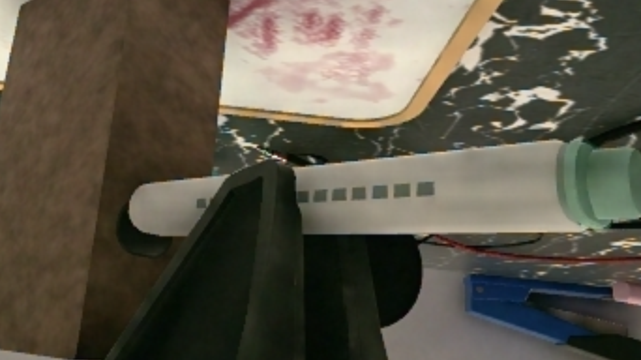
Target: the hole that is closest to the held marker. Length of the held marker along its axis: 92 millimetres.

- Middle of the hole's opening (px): (145, 228)
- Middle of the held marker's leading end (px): (152, 210)
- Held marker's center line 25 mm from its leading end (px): (232, 205)
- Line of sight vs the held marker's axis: 35.3°
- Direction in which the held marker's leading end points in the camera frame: [-0.69, 0.12, 0.71]
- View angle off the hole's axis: 39.1°
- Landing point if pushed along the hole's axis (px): (135, 212)
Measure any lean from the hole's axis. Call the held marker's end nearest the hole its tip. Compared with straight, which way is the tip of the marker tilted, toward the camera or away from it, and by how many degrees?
Away from the camera, 4.5°
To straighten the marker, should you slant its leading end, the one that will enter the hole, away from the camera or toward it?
toward
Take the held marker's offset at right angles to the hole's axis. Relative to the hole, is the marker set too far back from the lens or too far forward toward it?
Too far forward toward the lens, 3 mm.
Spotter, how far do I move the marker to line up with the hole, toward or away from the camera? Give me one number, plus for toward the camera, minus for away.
-3 mm
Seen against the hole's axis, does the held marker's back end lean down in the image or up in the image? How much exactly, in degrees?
1.6° down
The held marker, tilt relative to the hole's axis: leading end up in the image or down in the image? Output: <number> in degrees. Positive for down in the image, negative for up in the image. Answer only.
-1.6
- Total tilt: 4.8°
